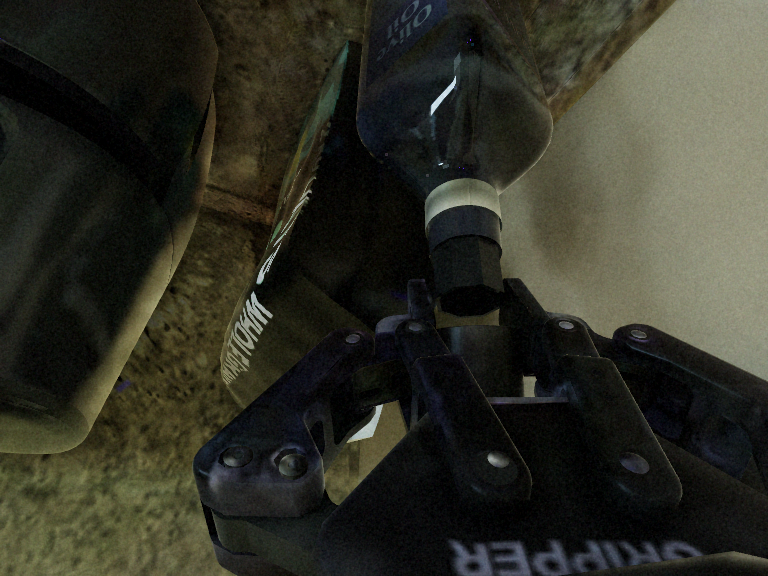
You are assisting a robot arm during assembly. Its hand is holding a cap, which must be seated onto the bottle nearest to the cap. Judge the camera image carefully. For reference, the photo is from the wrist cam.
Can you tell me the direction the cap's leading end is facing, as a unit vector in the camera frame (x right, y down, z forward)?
[0.00, -0.97, 0.25]

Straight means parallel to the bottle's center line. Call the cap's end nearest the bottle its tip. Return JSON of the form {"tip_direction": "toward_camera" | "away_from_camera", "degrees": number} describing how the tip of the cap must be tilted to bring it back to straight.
{"tip_direction": "away_from_camera", "degrees": 16}

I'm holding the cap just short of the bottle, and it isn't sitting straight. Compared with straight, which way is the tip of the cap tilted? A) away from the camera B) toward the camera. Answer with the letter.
B

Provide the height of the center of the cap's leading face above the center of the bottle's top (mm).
13

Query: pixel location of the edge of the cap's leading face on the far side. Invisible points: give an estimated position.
(474, 338)

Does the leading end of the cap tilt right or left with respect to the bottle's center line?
Right

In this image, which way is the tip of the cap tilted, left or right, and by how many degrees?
Right, 3 degrees

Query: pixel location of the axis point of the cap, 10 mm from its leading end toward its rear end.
(474, 360)

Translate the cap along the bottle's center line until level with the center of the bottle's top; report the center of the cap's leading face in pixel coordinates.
(470, 301)

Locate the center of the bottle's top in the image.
(470, 302)

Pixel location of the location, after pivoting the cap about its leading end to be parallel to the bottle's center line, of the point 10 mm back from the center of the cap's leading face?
(475, 358)
